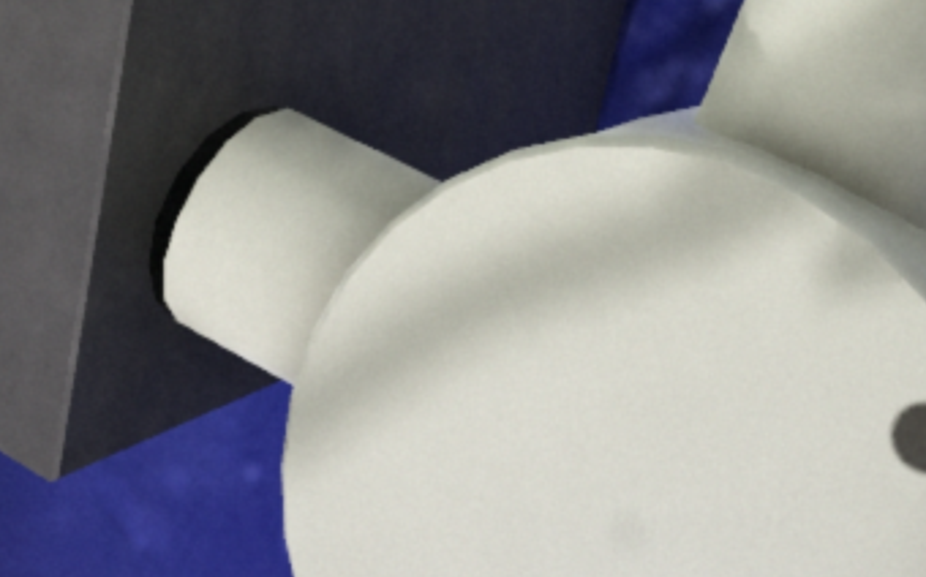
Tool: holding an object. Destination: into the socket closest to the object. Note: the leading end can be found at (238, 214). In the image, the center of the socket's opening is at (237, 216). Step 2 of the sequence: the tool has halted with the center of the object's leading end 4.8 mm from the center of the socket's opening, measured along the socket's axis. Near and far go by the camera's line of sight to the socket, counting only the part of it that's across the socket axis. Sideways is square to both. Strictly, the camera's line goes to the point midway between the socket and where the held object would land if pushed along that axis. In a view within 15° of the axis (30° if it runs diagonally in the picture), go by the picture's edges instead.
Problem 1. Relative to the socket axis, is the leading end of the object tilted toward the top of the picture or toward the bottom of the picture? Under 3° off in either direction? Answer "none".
none

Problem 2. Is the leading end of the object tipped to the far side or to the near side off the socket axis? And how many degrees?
Near side, 10°

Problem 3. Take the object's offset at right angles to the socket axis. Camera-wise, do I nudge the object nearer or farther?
farther

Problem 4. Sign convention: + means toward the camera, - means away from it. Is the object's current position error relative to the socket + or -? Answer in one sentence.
The error is +.
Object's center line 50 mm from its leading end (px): (659, 432)
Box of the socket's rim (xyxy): [148, 107, 316, 324]
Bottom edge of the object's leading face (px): (178, 321)
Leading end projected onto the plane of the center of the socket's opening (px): (204, 197)
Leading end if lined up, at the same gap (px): (270, 232)
